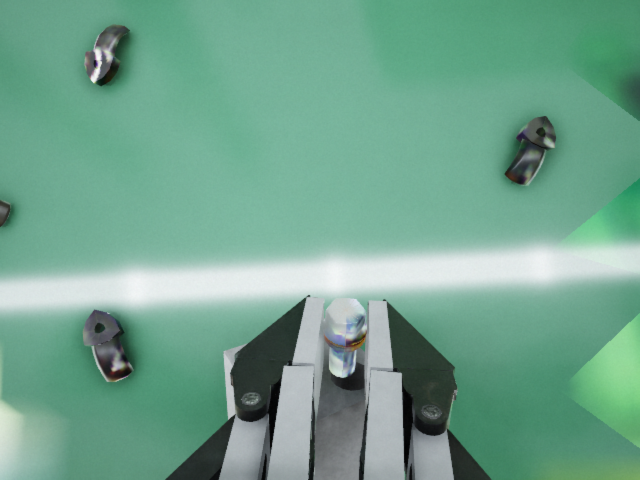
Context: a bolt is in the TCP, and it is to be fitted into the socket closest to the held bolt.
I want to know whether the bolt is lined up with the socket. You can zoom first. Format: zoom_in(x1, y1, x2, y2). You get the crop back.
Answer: zoom_in(260, 220, 430, 390)
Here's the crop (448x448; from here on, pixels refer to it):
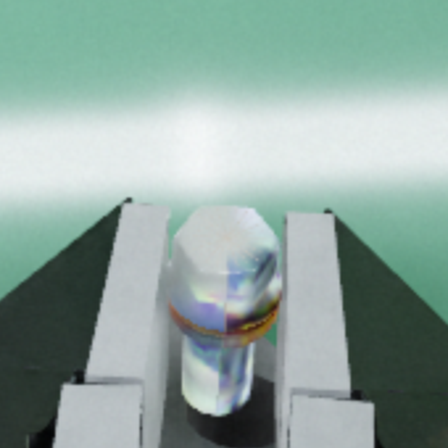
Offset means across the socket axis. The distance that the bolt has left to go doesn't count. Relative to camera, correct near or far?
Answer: Near
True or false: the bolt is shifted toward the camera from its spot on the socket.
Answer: False
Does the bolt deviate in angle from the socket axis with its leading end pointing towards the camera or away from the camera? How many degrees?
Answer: away, 13 degrees
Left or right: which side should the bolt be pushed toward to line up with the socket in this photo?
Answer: right
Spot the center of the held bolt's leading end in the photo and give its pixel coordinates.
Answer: (216,389)
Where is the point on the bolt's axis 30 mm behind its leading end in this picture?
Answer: (226,242)
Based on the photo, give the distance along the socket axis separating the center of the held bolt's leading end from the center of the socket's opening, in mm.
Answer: 1.5 mm
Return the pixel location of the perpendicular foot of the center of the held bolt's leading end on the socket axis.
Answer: (240,400)
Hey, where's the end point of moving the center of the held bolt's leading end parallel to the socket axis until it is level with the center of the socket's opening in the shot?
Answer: (215,398)
